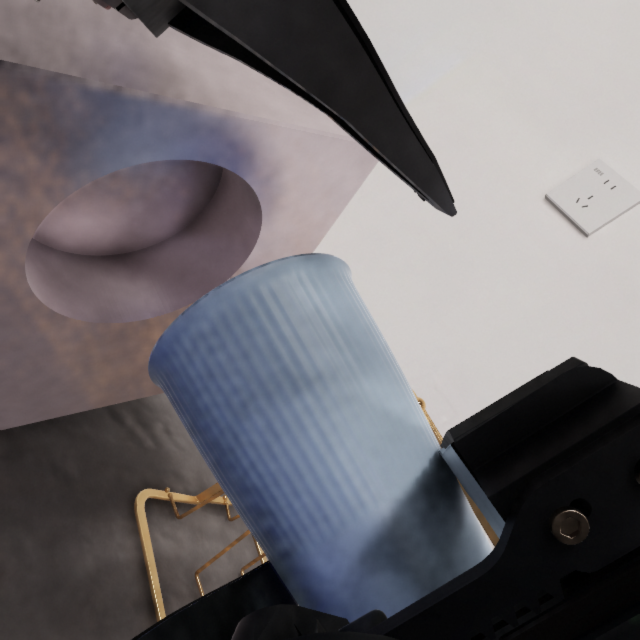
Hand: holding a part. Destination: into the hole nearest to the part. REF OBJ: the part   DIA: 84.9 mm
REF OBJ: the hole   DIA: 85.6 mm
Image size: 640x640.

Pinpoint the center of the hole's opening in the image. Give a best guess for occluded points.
[157, 253]
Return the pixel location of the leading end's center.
[256, 327]
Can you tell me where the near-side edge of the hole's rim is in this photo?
[108, 173]
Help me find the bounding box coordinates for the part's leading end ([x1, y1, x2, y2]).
[146, 251, 349, 388]
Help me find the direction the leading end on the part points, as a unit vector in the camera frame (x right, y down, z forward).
[-0.51, -0.79, 0.35]
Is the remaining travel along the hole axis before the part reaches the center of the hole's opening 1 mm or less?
No
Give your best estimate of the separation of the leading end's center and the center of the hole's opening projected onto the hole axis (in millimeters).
36.4
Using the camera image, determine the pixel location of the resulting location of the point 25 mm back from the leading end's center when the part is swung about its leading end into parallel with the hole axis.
[285, 381]
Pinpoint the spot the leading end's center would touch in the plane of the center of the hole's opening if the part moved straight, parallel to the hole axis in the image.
[218, 256]
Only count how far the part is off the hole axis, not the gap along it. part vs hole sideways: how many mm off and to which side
20.4 mm, right
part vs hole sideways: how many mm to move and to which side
20.4 mm, left
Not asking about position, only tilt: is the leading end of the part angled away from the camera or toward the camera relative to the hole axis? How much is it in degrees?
1 degree toward
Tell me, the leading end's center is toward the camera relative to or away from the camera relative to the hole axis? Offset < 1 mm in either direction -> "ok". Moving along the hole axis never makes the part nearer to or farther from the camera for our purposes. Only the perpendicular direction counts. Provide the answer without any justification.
Away
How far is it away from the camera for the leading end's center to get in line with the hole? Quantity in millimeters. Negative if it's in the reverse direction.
-18.3
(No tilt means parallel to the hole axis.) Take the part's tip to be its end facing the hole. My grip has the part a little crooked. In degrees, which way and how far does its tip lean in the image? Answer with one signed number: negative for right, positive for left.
2°
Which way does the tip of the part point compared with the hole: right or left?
Left
